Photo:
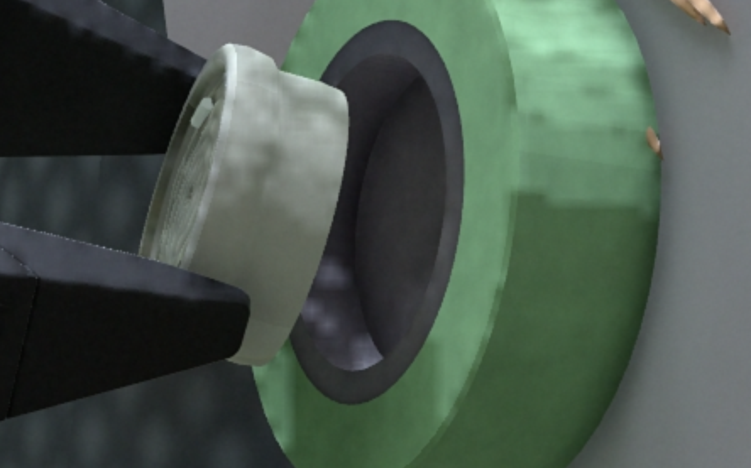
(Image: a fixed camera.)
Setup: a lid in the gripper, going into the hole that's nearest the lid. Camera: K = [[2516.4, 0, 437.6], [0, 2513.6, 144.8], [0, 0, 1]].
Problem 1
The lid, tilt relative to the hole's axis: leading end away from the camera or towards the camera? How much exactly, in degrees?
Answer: Towards, 14°
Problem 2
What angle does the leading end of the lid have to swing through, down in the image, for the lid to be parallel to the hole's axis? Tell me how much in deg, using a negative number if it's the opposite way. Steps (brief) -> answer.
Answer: Leading end at (297, 227)
20 mm back along its center line: (179, 193)
If it were straight, that would be at (183, 213)
The difference has a component of 19.3 px up in the image
At about 6.31 px/mm, that's 19.3 / 6.31 = 3.1 mm
Its rear end leans asin(3.1 / 20) = 9° that way, so its leading end points down in the image
Final answer: -9
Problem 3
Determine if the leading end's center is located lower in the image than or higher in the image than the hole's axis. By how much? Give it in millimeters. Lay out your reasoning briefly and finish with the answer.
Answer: Leading end at (297, 227), hole at (365, 211)
Gap along the axis ≈ 10.2 mm
Pushed straight in, it lands at (352, 234)
Its miss has a component of 25.0 px down in the image
Scale that way ≈ 6.14 px/mm
Offset = 25.0 / 6.14 = 4.1 mm
Final answer: Lower, 4.1 mm
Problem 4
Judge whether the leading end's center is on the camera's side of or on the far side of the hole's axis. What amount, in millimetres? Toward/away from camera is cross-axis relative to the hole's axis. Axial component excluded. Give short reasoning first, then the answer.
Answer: Leading end at (297, 227), hole at (365, 211)
Gap along the axis ≈ 10.2 mm
Pushed straight in, it lands at (352, 234)
Its miss has a component of 9.6 px away from the camera
Scale that way ≈ 2.85 px/mm
Offset = 9.6 / 2.85 = 3.4 mm
Final answer: Far side, 3.4 mm
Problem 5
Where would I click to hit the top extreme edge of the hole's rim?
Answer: (386, 52)
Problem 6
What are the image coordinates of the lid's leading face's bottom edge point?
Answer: (256, 367)
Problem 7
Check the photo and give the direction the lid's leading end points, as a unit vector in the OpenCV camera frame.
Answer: [0.92, 0.28, 0.25]
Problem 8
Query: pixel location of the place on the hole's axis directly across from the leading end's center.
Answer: (309, 203)
